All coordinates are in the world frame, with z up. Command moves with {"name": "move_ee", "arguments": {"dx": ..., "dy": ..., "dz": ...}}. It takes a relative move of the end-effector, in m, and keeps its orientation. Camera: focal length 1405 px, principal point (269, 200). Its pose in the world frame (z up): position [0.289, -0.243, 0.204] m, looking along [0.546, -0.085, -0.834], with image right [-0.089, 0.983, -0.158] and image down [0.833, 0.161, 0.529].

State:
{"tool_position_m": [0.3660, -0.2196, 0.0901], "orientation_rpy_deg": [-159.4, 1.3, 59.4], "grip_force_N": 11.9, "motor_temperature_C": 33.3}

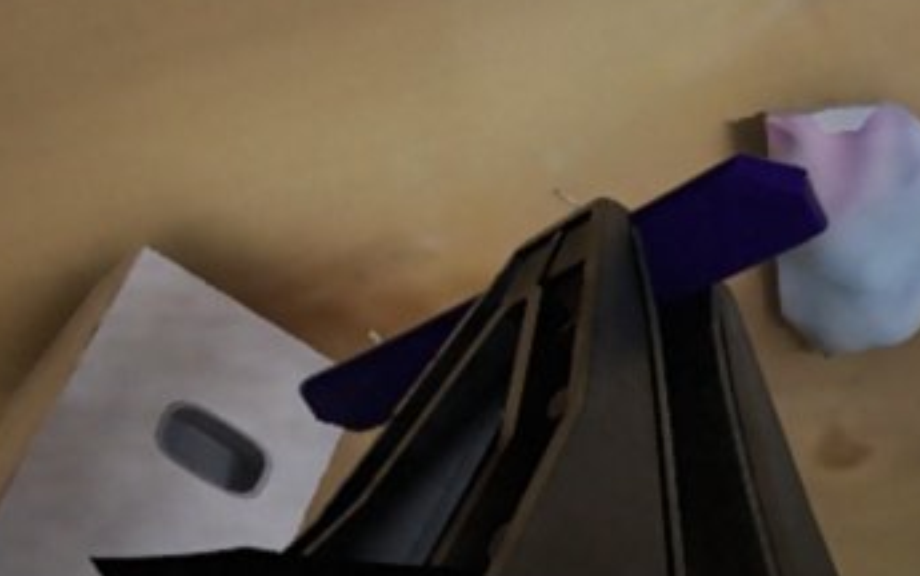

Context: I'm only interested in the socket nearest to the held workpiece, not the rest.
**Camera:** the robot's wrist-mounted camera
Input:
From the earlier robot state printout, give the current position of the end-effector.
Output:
[0.3660, -0.2196, 0.0901]
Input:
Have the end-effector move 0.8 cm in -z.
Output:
{"name": "move_ee", "arguments": {"dx": 0.0000, "dy": 0.0000, "dz": -0.0080}}
